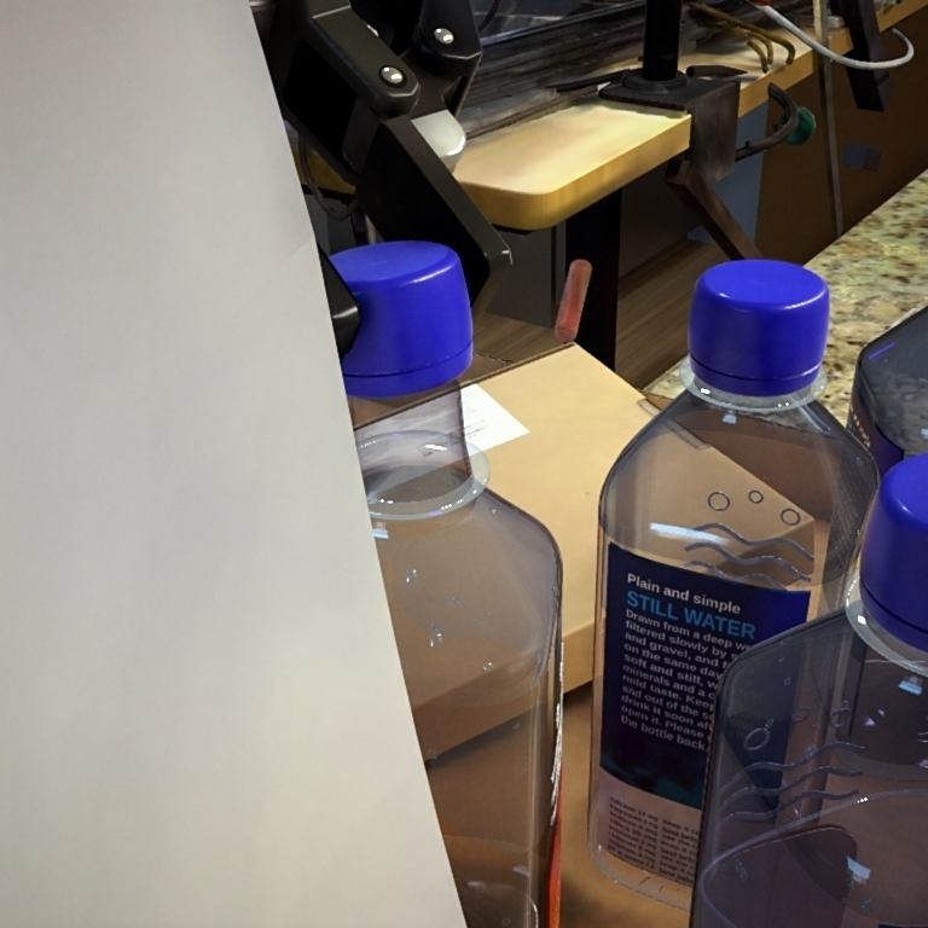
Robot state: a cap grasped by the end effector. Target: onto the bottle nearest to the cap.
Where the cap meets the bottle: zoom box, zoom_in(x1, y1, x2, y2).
zoom_in(260, 170, 540, 450)
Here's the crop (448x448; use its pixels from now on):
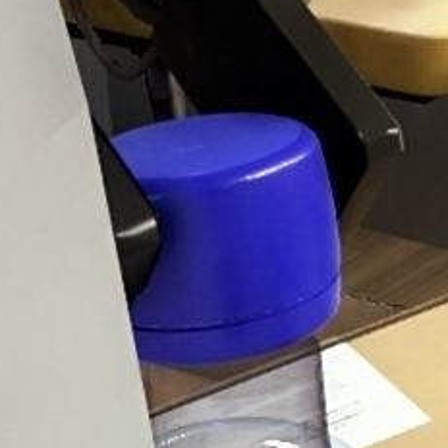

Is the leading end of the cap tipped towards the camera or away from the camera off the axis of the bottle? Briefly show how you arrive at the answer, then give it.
Leading end at [221, 320]
20 mm back along its center line: [195, 159]
If it were straight, that would be at [210, 163]
The difference has a component of 6.6 px away from the camera
At about 3.2 px/mm, that's 6.6 / 3.2 = 2.1 mm
Its upper end leans asin(2.1 / 20) = 6° that way, so its leading end points towards the camera
Final answer: Towards

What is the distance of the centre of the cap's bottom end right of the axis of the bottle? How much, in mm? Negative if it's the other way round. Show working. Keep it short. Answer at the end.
Leading end at [221, 320], bottle at [228, 353]
Gap along the axis ≈ 4.7 mm
Pushed straight on, it lands at [223, 354]
Its miss has a component of 4.9 px left
Scale that way ≈ 8.2 px/mm
Offset = 4.9 / 8.2 = 0.6 mm
Final answer: -0.6
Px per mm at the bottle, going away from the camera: 3.8
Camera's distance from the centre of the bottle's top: 22.4 cm
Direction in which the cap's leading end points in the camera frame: [0.12, 0.90, 0.43]
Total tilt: 8 deg
